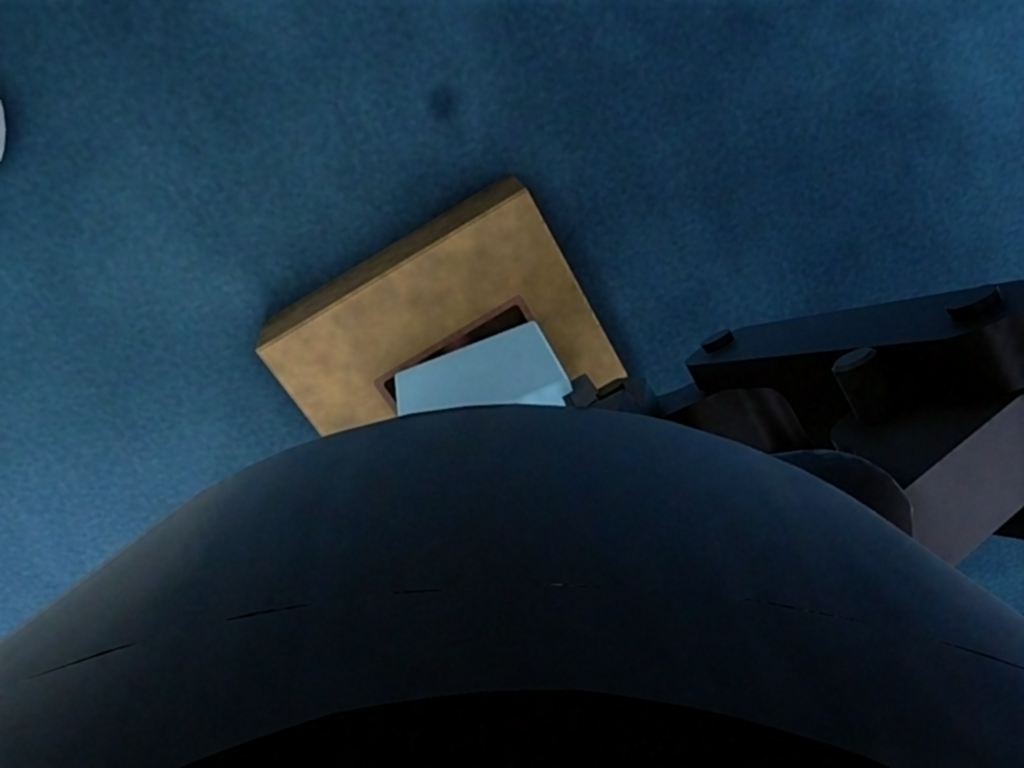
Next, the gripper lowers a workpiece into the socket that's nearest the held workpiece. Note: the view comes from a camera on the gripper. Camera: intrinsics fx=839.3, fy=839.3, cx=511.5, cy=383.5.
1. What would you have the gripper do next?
Twist the workpiece 9.8° anticlockwise, as seen from its rear end. Then slide it straight in.
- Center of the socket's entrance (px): (487, 402)
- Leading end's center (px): (489, 408)
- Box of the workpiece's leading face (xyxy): [393, 318, 578, 492]
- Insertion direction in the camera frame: [-0.18, -0.39, 0.90]
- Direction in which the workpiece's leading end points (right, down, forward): [-0.16, -0.39, 0.91]
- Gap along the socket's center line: 3.8 mm
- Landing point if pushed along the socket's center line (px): (486, 402)
